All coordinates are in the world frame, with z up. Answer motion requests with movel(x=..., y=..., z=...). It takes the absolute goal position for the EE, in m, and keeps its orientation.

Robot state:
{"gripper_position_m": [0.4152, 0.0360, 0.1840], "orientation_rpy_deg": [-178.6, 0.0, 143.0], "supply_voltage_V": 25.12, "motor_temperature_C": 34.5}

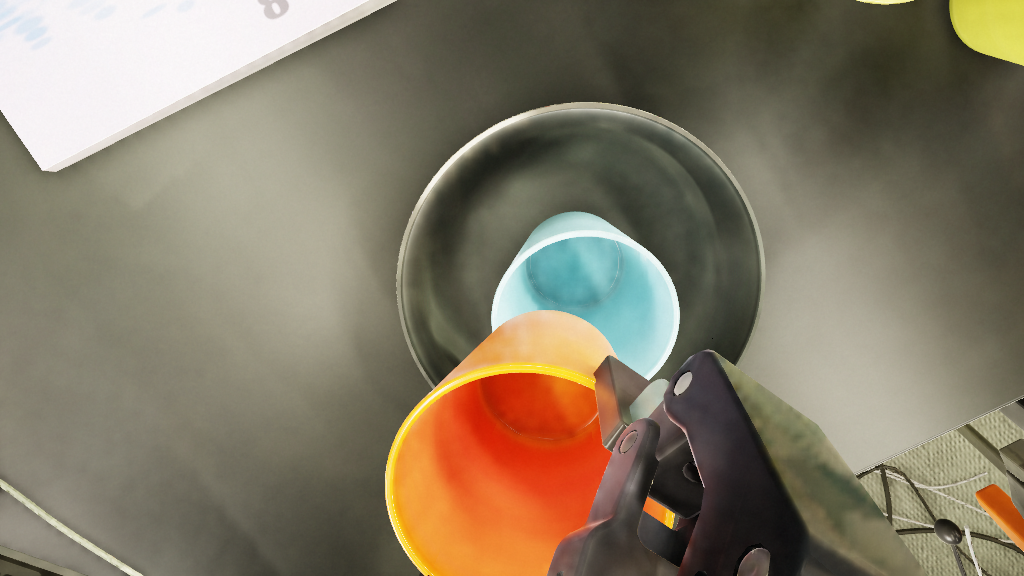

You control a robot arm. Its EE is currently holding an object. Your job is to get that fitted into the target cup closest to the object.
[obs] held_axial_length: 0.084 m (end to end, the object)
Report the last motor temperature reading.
34.5 C
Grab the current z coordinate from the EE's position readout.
0.1840 m
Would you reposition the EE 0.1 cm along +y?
movel(x=0.4152, y=0.0370, z=0.1840)
